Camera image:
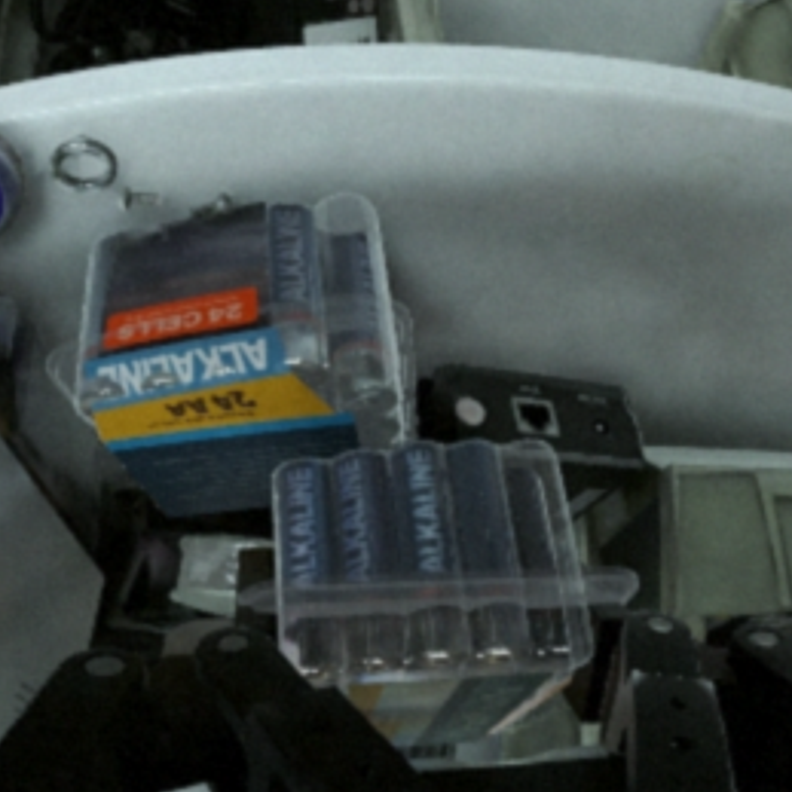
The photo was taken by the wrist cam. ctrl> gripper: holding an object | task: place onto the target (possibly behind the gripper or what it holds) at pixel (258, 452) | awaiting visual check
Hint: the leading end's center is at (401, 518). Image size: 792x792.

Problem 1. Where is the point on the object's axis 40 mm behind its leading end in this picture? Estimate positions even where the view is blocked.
(418, 696)
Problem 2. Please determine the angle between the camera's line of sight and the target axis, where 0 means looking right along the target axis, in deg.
63 deg
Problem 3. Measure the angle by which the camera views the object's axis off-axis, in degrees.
63 deg
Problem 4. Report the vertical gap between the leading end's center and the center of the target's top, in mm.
27 mm
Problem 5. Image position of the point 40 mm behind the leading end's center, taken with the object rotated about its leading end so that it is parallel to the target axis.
(418, 700)
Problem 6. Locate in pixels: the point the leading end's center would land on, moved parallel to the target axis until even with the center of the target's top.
(388, 413)
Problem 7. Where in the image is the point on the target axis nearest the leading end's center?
(263, 552)
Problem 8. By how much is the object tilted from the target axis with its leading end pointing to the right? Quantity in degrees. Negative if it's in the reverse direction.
1
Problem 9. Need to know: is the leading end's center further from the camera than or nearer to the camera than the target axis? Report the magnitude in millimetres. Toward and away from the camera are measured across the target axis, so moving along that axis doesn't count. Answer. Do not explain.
nearer, 15 mm
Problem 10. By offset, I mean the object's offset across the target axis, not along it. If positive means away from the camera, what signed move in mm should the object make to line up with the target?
+15 mm
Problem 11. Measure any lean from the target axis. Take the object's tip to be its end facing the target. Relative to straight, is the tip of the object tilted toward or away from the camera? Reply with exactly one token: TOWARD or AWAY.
AWAY
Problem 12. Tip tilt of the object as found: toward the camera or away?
As found, the tip is tilted 5° away from the camera.
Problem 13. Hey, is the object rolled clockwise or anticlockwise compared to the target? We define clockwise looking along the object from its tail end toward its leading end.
clockwise
